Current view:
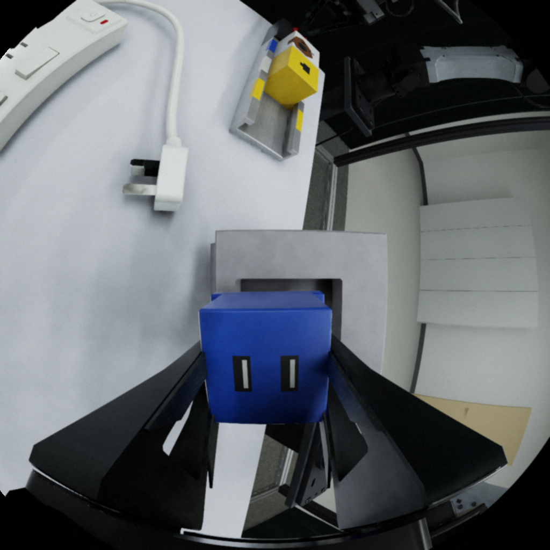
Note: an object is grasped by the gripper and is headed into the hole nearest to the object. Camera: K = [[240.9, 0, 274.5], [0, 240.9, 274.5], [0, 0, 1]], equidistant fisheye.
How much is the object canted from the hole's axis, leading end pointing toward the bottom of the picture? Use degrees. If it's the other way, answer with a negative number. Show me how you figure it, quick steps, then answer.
Leading end at (268, 335)
30 mm back along its center line: (266, 358)
If it were straight, that would be at (267, 354)
The difference has a component of 4.3 px toward the bottom of the picture
At about 2.37 px/mm, that's 4.3 / 2.37 = 1.8 mm
Its tail end leans asin(1.8 / 30) = 3° that way, so its leading end points toward the top of the picture
Answer: -3
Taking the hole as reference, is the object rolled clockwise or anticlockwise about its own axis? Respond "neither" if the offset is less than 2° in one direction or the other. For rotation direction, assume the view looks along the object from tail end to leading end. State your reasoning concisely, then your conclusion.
Across its leading end, its midline runs from (216, 335) to (320, 334)
Matched to the hole, that would run from (216, 334) to (320, 334)
So it's rolled about 1° anticlockwise
Answer: neither
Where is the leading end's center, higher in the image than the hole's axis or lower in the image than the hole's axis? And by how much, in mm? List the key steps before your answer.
Leading end at (268, 335), hole at (289, 324)
Gap along the axis ≈ 2.5 mm
Pushed straight in, it lands at (268, 334)
Its miss has a component of 9.7 px toward the bottom of the picture
Scale that way ≈ 1.86 px/mm
Offset = 9.7 / 1.86 = 5.2 mm
Answer: 5.2 mm lower
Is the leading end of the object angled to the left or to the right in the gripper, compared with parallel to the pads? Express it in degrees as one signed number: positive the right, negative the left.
0
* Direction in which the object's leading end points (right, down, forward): [-0.01, -0.06, 1.00]
